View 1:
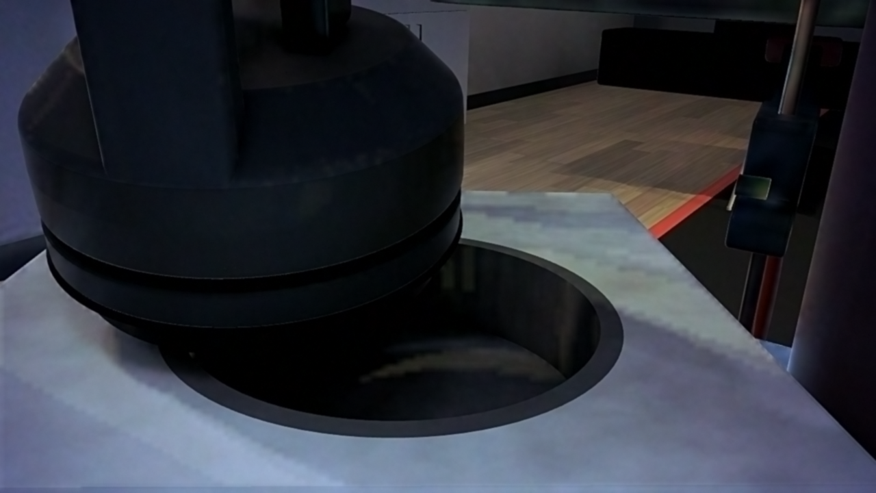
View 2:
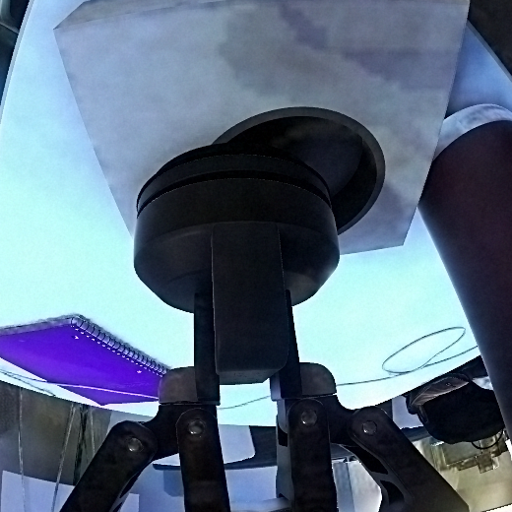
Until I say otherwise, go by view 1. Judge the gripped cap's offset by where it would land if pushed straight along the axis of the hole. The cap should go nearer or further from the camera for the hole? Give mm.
Nearer, 10.9 mm.
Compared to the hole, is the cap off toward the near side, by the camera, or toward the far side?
Toward the far side, 10.9 mm.
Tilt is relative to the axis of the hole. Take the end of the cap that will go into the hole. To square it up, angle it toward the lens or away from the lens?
Toward the lens
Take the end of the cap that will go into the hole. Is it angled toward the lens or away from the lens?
Away from the lens
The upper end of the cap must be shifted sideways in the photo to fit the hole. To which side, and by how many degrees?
Right, 2°
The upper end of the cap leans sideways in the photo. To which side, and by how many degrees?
Left, 2°
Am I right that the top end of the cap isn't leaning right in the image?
Yes
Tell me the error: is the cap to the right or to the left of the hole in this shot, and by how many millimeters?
To the left, 24.8 millimeters
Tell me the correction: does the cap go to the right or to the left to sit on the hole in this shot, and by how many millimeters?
To the right, 24.8 millimeters
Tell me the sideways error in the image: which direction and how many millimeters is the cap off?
Left, 24.8 mm
